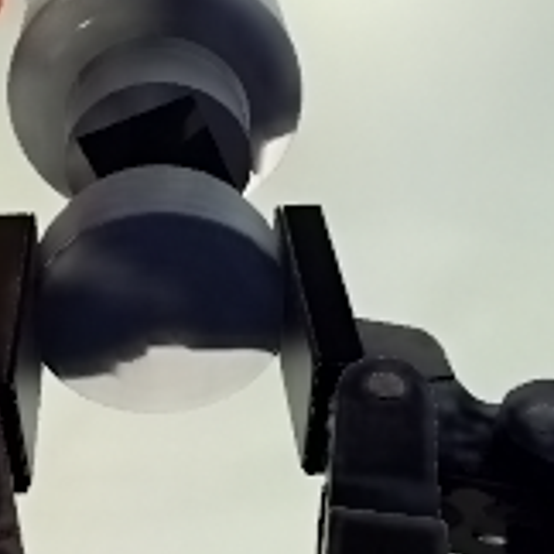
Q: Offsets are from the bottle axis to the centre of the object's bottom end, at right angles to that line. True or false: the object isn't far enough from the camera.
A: False
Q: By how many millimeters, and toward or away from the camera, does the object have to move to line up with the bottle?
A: 10 mm toward the camera.
